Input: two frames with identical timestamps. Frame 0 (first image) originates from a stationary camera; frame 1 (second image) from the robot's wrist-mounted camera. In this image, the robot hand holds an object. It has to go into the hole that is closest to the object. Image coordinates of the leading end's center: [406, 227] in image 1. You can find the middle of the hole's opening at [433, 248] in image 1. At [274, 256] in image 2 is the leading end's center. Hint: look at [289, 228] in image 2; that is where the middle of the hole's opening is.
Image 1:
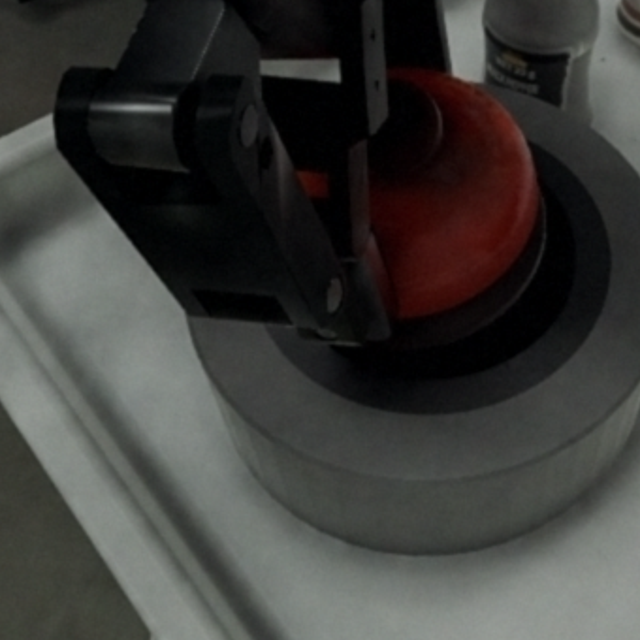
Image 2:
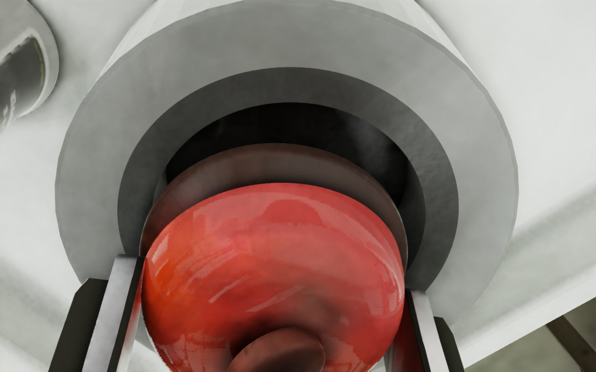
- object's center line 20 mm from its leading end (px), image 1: [400, 179]
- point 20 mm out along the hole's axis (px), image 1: [432, 201]
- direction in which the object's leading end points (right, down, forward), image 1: [-0.01, 0.64, 0.77]
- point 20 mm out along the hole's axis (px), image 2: [291, 274]
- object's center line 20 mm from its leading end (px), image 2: [275, 308]
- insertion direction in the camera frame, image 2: [-0.03, -0.51, 0.86]
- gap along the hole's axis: 3.6 mm
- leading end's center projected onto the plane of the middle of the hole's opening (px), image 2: [274, 248]
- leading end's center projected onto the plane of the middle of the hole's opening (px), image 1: [406, 235]

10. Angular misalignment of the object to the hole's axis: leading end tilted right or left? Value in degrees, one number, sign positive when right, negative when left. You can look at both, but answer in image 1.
3

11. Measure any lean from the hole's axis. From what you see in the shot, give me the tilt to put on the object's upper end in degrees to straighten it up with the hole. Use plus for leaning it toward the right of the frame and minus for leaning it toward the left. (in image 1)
3°

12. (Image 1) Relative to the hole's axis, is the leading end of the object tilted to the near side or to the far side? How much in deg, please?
0 degrees

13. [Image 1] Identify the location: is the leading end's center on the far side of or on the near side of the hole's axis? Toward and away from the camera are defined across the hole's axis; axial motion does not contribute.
far side

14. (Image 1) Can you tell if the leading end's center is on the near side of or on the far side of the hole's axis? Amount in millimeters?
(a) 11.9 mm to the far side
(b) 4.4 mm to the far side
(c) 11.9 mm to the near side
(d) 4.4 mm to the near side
b
